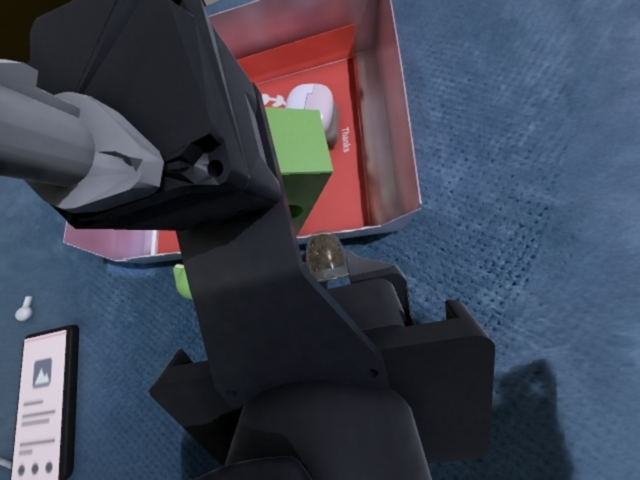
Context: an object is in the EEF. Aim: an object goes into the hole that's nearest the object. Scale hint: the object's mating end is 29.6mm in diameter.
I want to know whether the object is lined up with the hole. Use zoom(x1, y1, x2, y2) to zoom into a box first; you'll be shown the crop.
zoom(210, 120, 390, 300)
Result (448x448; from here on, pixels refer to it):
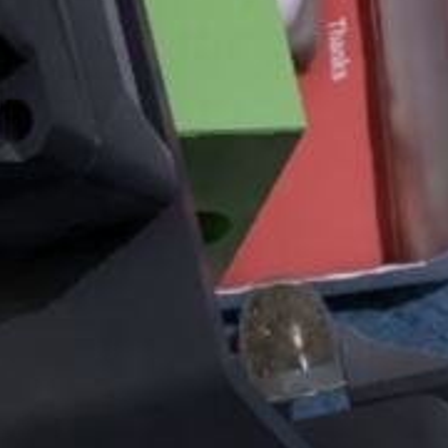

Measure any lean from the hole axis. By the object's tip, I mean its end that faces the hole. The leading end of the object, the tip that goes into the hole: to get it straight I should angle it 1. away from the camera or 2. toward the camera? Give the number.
1

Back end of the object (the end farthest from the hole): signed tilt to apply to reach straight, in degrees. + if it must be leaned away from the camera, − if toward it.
-6°

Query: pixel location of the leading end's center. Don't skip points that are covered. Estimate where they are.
[274, 279]

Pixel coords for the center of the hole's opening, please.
[182, 232]

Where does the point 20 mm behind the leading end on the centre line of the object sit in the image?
[289, 345]

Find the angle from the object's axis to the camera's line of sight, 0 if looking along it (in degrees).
81

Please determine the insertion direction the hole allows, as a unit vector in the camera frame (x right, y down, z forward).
[-0.19, -0.96, 0.22]

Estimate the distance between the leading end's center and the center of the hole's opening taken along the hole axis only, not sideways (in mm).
20

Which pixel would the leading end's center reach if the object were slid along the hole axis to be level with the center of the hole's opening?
[261, 216]
